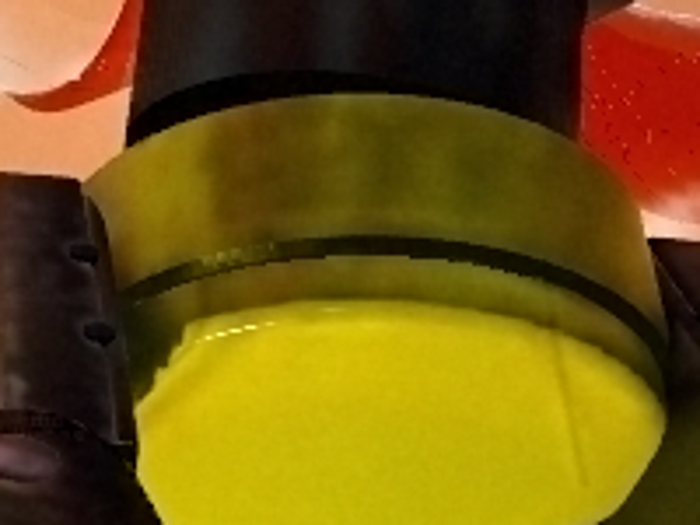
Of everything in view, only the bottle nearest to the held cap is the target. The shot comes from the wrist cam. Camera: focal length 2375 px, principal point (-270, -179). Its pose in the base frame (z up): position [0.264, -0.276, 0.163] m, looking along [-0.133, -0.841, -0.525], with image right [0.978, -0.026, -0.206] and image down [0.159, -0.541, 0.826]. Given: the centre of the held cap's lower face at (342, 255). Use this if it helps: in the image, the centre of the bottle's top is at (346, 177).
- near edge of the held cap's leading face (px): (349, 93)
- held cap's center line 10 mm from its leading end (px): (353, 386)
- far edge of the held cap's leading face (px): (336, 391)
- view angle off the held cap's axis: 59°
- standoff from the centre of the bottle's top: 6.1 mm
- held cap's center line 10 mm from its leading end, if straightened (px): (331, 392)
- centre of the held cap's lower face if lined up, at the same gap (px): (340, 256)
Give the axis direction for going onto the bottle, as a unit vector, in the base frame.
[0.00, 0.00, -1.00]
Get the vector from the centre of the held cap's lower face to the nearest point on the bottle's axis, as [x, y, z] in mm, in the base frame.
[-0.1, -0.2, 0.0]
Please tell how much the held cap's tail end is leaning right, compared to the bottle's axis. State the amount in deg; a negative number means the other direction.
8
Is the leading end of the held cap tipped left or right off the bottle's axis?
left
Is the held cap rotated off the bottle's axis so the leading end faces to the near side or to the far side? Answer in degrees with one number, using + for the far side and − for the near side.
7
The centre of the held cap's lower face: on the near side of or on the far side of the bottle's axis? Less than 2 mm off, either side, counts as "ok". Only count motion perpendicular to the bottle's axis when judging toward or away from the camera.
ok
